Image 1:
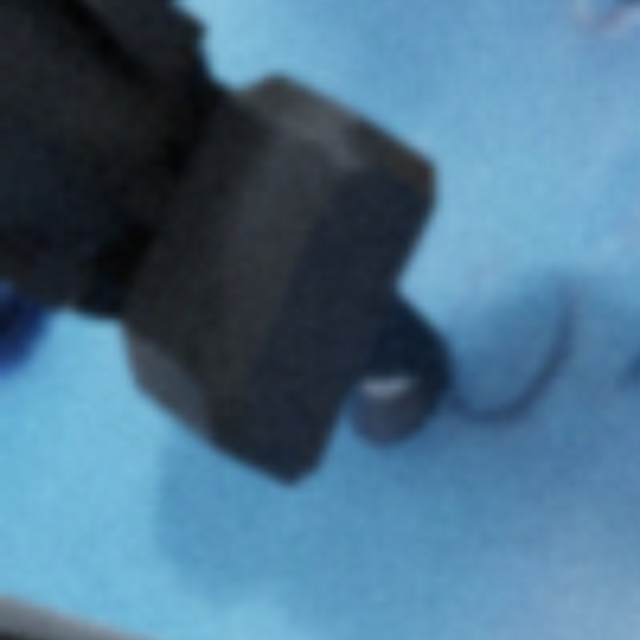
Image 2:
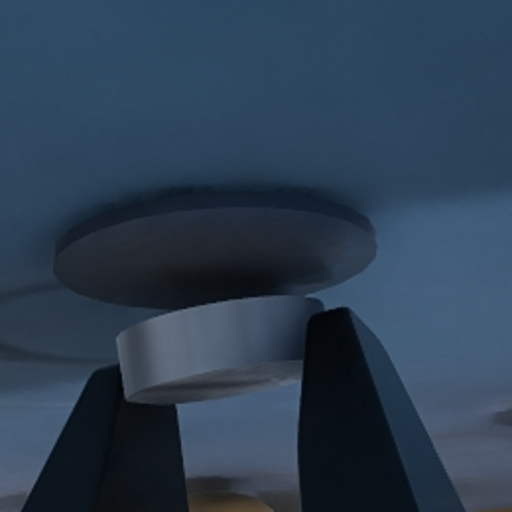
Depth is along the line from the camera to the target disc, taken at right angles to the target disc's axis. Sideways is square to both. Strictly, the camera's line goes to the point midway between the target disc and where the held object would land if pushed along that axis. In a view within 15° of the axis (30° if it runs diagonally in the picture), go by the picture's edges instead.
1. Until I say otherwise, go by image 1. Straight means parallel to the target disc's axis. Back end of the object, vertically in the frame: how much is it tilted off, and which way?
6°, up
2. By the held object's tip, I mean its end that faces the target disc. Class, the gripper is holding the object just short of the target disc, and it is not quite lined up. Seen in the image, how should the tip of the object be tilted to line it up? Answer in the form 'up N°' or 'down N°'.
up 6°
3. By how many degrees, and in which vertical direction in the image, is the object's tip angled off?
6° down
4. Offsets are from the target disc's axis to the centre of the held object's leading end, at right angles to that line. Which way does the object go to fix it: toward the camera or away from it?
Away from the camera, 1.3 mm.
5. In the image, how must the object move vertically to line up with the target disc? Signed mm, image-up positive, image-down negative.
-4.6 mm
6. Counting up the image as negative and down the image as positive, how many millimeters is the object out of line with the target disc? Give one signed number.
-4.6 mm
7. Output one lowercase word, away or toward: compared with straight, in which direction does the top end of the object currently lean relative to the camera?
away
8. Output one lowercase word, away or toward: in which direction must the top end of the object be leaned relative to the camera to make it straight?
toward
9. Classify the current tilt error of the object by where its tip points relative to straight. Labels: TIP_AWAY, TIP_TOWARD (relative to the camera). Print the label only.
TIP_TOWARD
